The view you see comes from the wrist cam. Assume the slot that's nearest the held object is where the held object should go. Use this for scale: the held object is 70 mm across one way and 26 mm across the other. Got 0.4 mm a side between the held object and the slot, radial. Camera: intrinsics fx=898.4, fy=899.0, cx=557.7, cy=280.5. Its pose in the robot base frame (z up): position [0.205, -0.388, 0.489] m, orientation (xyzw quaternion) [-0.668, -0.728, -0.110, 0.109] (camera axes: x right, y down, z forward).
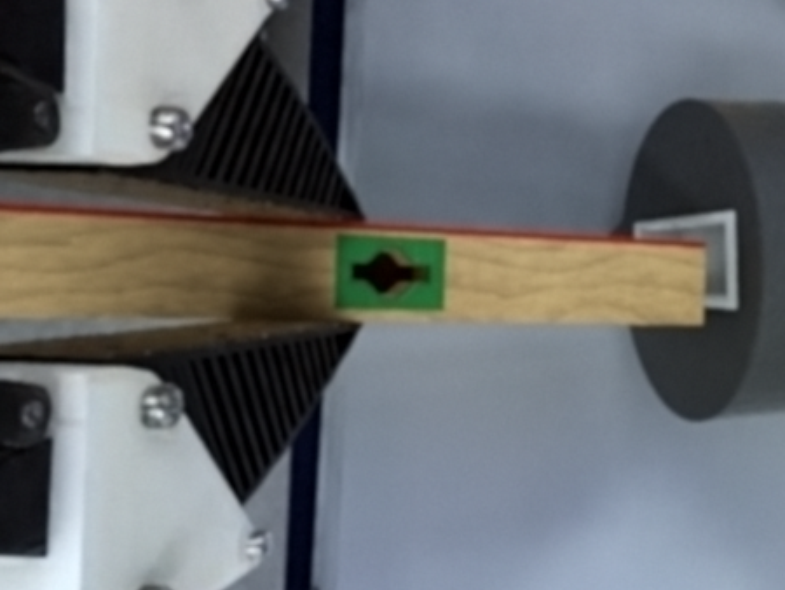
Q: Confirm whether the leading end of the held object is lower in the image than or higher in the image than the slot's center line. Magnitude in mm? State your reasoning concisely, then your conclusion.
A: Leading end at (648, 281), slot at (679, 261)
Gap along the axis ≈ 15.6 mm
Pushed straight in, it lands at (689, 279)
Its miss has a component of 18.7 px down in the image
Scale that way ≈ 2.79 px/mm
Offset = 18.7 / 2.79 = 6.7 mm
Answer: Lower, 6.7 mm
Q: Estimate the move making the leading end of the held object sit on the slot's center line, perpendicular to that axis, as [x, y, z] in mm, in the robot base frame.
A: [-6.5, -0.8, -7.4]
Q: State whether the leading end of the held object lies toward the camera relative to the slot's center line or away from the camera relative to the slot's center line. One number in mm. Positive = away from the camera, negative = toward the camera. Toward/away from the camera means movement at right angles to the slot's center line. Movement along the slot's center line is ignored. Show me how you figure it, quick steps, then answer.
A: Leading end at (648, 281), slot at (679, 261)
Gap along the axis ≈ 15.6 mm
Pushed straight in, it lands at (689, 279)
Its miss has a component of 8.9 px toward the camera
Scale that way ≈ 1.22 px/mm
Offset = 8.9 / 1.22 = 7.3 mm
Answer: -7.3
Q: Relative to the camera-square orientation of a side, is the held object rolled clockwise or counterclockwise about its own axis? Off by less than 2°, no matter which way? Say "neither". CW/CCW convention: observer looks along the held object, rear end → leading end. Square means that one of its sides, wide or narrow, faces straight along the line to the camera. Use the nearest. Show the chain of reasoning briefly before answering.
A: Across its leading end, its midline runs from (647, 318) to (649, 243)
Square to the camera, that would run from (647, 318) to (649, 243)
So it's rolled about 0°
Answer: neither
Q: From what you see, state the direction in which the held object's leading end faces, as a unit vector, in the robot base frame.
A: [-0.05, 0.99, -0.12]
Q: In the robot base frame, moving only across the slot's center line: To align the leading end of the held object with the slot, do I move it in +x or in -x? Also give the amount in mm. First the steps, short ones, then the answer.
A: Move down in the image ≈ -6.7 mm, along [0.99, 0.12, 0.02]
Move away from the camera ≈ 7.3 mm, along [0.02, 0.00, -1.00]
x: -6.7 × 0.99 + 7.3 × 0.02 = -6.5 mm
Answer: -x, 6.5 mm
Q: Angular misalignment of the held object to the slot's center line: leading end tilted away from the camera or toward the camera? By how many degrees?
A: Away, 7°
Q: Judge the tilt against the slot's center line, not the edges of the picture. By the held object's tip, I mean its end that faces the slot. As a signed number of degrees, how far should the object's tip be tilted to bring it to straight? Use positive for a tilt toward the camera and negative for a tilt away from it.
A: +7°
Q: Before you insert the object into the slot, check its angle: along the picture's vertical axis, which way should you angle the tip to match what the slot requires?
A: Up
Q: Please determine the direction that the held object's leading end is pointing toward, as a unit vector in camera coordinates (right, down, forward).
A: [0.91, 0.03, 0.42]
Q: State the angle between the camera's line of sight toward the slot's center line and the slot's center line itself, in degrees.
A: 65°
